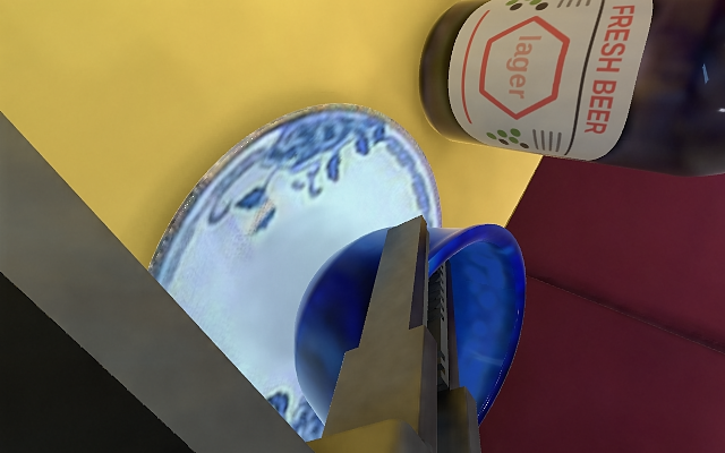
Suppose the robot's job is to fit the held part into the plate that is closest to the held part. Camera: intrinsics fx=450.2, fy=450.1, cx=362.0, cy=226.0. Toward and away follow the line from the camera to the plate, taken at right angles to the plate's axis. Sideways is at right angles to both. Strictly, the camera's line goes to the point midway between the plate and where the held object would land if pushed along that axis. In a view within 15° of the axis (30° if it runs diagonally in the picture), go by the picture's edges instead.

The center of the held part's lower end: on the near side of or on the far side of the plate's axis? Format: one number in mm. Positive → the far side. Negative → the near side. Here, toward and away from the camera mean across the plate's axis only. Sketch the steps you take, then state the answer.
Leading end at (350, 306), plate at (333, 300)
Gap along the axis ≈ 9.5 mm
Pushed straight in, it lands at (335, 298)
Its miss has a component of 1.3 px to the far side
Scale that way ≈ 1.45 px/mm
Offset = 1.3 / 1.45 = 0.9 mm
Answer: +0.9

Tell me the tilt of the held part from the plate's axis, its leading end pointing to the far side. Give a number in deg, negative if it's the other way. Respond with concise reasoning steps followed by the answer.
If it were straight, the held part would be seen about 53° from end-on
It's seen about 52° from end-on
Its tail end leans 53 - 52 = 1° to the near side, so its leading end points to the far side
Answer: +1
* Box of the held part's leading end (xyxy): [291, 238, 398, 375]
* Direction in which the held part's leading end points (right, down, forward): [-0.71, -0.26, 0.65]
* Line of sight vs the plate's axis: 50°
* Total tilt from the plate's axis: 1°
